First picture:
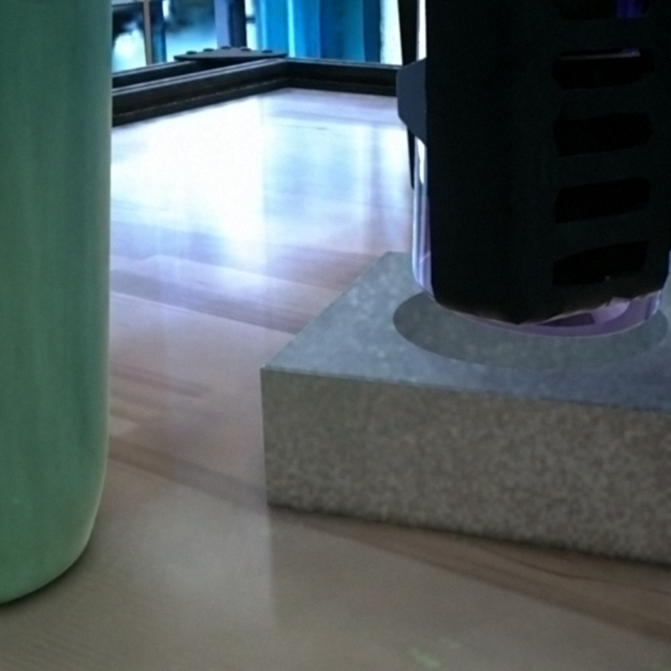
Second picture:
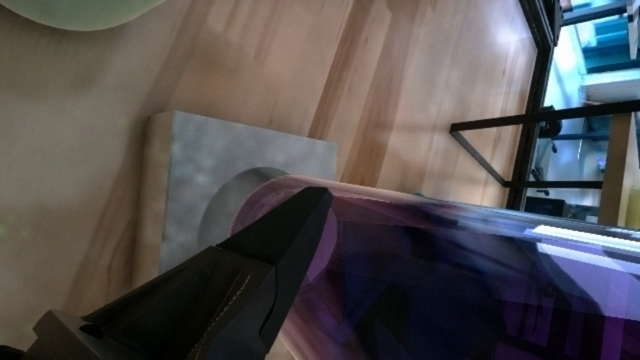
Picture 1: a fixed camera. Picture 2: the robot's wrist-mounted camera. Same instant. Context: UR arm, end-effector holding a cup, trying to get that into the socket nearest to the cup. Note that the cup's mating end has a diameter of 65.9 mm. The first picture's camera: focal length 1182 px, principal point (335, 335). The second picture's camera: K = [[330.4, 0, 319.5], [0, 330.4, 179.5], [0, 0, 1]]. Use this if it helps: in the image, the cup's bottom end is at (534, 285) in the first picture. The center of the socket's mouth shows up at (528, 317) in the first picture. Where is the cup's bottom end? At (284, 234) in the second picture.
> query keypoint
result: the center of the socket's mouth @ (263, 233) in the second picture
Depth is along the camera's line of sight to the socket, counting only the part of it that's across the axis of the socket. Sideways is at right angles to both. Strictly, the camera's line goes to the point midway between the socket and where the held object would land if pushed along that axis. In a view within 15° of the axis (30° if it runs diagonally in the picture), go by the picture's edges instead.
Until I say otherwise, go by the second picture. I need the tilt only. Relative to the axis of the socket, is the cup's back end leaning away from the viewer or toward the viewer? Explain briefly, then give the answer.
Leading end at (284, 234)
50 mm back along its center line: (353, 275)
If it were straight, that would be at (361, 259)
The difference has a component of 2.3 px toward the viewer
At about 1.58 px/mm, that's 2.3 / 1.58 = 1.5 mm
Its back end leans asin(1.5 / 50) = 2° that way, so its leading end points away from the viewer
Answer: toward
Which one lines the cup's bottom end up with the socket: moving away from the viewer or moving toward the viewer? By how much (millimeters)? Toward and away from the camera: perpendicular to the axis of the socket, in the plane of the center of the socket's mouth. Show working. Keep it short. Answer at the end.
The second picture: leading end at (284, 234), socket at (263, 233)
The first picture: leading end at (534, 285), socket at (528, 317)
Let g be the gap along the axis, d the offset away from the second picture's camera, and s the offset downward in the second picture
s ≈ -2.9 mm
In the second picture it looks 10.2 mm out along the axis: 0.58 g + 0.81 d + 0.01 s = 10.2
In the first picture it looks 8.3 mm out along the axis: 0.94 g + 0.3 d - 0.15 s = 8.3
Solving: g = 5.6 mm, d = 8.6 mm
Answer: 8.6 mm toward
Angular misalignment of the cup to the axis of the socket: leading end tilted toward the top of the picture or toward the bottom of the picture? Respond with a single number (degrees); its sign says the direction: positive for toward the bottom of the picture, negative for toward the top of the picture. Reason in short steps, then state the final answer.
Leading end at (284, 234)
50 mm back along its center line: (353, 275)
If it were straight, that would be at (361, 259)
The difference has a component of 17.9 px toward the bottom of the picture
At about 2.62 px/mm, that's 17.9 / 2.62 = 6.8 mm
Its back end leans asin(6.8 / 50) = 8° that way, so its leading end points toward the top of the picture
Answer: -8
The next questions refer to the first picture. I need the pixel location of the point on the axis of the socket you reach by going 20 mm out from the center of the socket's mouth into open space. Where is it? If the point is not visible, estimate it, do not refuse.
(530, 239)
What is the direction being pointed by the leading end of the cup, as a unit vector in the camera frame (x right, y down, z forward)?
[-0.07, 0.89, 0.45]
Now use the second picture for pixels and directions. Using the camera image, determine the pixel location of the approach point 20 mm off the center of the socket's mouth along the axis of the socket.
(287, 242)
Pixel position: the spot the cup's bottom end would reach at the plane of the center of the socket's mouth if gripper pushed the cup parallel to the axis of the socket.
(277, 232)
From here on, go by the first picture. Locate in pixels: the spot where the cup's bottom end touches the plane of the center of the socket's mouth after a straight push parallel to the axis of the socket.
(534, 306)
